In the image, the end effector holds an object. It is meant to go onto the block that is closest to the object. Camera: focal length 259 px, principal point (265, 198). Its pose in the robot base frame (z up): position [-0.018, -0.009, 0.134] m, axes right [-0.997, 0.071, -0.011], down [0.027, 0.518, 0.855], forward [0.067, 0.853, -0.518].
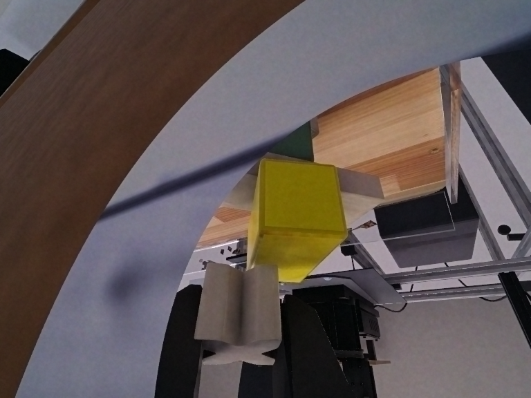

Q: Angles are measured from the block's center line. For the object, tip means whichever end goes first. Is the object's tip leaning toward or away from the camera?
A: It's leaning away from the camera.

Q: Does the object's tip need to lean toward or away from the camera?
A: It needs to lean toward the camera.

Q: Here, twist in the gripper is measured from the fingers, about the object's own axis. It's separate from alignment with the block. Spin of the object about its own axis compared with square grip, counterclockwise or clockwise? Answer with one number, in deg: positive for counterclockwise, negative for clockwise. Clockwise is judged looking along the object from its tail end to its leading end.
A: 5

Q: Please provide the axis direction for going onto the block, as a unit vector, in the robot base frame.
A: [0.00, 0.00, -1.00]

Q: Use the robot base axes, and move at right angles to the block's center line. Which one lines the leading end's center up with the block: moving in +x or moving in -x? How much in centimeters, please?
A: 1.6 cm -x

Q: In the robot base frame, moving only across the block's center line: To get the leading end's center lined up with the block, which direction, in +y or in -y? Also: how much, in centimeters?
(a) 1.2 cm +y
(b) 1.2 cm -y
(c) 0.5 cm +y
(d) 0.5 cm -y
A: c

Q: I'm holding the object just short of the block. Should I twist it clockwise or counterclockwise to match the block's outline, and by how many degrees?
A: Clockwise, 4 degrees.

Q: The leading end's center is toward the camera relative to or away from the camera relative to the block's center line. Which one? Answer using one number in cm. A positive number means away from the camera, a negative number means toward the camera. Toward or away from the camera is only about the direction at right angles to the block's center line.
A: -0.4

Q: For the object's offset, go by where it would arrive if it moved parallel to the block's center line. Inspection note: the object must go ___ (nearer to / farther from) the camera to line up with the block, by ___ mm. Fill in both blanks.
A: Farther from, 4 mm

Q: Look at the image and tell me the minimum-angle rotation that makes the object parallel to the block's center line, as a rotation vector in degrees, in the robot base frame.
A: [-15, 2, 0]

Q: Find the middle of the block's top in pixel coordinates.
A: (285, 264)

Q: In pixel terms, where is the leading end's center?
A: (243, 281)

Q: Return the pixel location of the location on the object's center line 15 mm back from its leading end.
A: (240, 322)

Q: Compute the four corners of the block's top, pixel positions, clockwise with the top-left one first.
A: (259, 231), (350, 237), (301, 283), (245, 280)

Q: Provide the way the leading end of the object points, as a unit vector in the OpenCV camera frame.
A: [-0.01, -0.69, 0.73]

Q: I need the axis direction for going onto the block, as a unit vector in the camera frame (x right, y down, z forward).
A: [0.01, -0.86, 0.52]

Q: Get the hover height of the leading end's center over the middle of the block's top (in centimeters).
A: 0.8

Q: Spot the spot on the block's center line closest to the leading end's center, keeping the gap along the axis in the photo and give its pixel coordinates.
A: (286, 283)

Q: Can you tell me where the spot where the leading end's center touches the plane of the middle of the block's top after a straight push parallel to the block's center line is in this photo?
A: (244, 260)

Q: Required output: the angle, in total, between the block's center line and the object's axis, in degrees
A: 16
